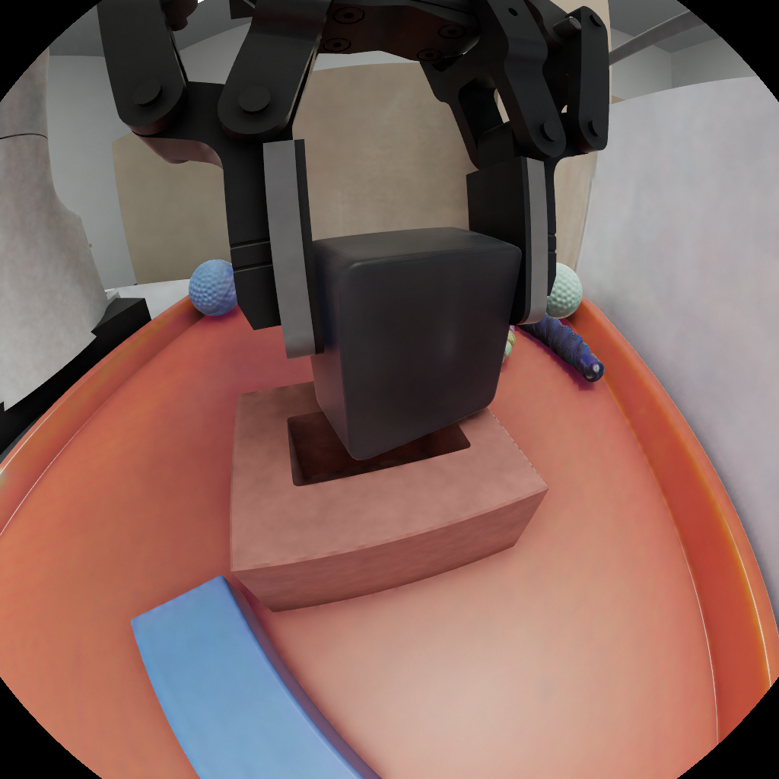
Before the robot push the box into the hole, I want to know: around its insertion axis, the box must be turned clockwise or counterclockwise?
Clockwise

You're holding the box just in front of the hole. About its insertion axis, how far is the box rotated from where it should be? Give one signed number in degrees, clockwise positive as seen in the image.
-13°

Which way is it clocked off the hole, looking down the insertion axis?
Counterclockwise

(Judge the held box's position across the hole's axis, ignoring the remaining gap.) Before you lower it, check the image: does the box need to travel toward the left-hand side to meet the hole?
Yes

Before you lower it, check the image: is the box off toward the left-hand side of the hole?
No

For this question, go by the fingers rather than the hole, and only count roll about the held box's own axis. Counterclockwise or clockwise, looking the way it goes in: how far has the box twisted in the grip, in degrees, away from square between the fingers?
counterclockwise, 11 degrees

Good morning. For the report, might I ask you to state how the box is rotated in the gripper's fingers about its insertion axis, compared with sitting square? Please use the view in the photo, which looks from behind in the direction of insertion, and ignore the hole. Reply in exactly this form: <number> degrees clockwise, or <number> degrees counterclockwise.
11 degrees counterclockwise

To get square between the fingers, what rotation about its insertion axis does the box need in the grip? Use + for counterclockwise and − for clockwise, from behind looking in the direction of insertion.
-11°

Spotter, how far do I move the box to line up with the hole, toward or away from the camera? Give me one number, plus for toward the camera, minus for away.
+7 mm

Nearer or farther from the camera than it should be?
farther
